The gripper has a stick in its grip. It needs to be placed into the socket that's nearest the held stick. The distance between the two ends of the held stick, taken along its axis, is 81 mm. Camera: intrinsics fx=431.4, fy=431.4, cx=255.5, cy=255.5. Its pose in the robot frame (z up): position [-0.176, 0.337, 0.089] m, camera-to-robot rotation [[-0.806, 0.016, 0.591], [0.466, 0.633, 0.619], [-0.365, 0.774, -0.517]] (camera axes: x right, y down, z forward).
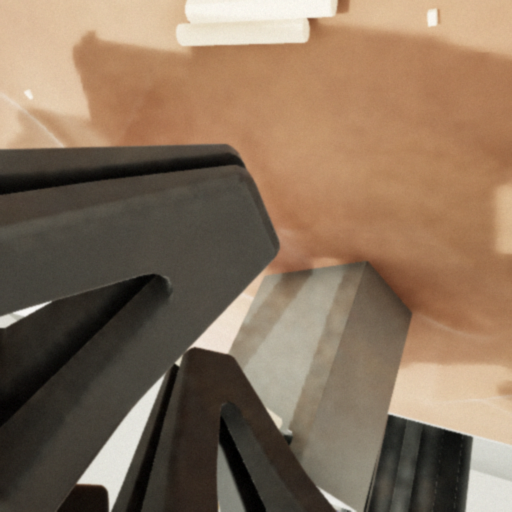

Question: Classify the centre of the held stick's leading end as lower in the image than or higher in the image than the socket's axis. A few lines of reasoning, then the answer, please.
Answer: Leading end at (276, 425), socket at (282, 440)
Gap along the axis ≈ 5.1 mm
Pushed straight in, it lands at (287, 433)
Its miss has a component of 8.1 px up in the image
Scale that way ≈ 3.8 px/mm
Offset = 8.1 / 3.8 = 2.1 mm
=> Higher
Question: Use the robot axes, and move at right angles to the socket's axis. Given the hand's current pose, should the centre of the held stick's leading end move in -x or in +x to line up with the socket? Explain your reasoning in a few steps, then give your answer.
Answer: Move down in the image ≈ 2.1 mm, along [0.28, 0.06, 0.96]
Move away from the camera ≈ 0.3 mm, along [0.93, 0.22, -0.28]
x: 2.1 × 0.28 + 0.3 × 0.93 = 0.9 mm
=> +x
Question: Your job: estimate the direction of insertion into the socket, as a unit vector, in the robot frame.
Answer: [-0.23, 0.97, 0.00]
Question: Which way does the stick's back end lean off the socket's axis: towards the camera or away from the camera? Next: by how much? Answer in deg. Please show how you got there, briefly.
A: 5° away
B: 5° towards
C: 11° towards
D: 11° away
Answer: If it were straight, the stick would be seen about 47° from end-on
It's seen about 58° from end-on
Its back end leans 58 - 47 = 11° away from the camera, so its leading end points towards the camera
=> D
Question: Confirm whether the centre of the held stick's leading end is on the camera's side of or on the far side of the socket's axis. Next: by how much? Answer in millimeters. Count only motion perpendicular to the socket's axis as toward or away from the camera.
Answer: 0.3 mm to the camera's side
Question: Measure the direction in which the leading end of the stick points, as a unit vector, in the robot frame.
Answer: [-0.40, 0.91, 0.07]
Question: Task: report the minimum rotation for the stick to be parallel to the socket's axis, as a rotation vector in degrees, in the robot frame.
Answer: [-4, -1, -11]
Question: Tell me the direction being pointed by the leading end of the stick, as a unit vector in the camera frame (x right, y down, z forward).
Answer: [0.72, 0.63, 0.29]
